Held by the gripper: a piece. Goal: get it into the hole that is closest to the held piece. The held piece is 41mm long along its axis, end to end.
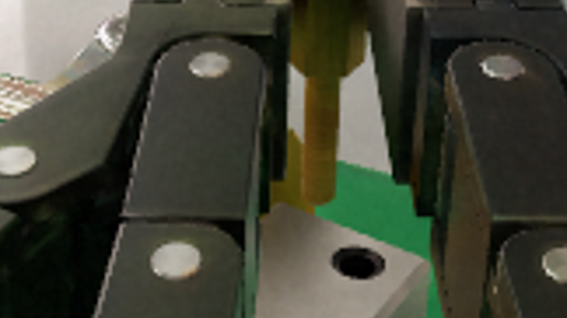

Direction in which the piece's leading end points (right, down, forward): [-0.02, 0.92, 0.38]
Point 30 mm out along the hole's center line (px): (372, 79)
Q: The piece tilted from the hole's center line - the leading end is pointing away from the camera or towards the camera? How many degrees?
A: Away, 3°
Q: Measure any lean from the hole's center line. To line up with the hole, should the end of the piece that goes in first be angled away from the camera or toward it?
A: toward
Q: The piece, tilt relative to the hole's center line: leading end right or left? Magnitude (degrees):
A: Right, 1°
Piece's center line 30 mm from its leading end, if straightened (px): (330, 9)
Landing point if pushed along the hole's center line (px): (314, 258)
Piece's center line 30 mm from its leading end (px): (326, 14)
